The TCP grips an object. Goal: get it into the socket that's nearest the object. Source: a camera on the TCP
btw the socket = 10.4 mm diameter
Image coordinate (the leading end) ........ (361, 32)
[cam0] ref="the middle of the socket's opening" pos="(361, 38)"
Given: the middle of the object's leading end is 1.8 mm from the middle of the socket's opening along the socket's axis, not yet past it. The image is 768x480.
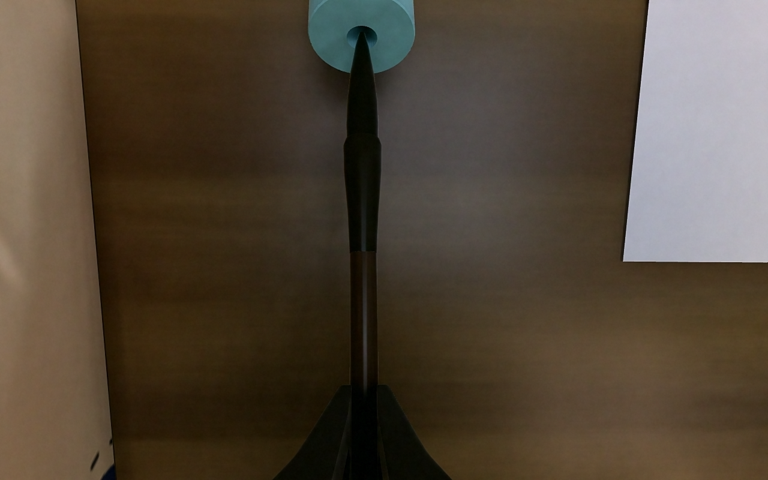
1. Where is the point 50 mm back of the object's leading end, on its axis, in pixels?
(362, 177)
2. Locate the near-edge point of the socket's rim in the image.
(361, 25)
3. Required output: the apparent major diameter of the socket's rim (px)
31 px
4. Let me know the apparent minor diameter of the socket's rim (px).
24 px
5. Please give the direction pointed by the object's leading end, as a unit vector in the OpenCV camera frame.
[-0.02, -0.98, 0.19]
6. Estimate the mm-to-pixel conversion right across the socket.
3.0
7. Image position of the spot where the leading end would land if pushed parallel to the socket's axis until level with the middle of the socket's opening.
(361, 27)
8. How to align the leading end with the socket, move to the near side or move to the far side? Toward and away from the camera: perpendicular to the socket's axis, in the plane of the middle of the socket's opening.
far side
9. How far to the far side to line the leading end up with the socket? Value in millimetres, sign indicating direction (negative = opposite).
4
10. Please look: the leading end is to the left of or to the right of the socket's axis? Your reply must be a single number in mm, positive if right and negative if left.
0
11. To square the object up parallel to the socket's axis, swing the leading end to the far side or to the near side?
far side
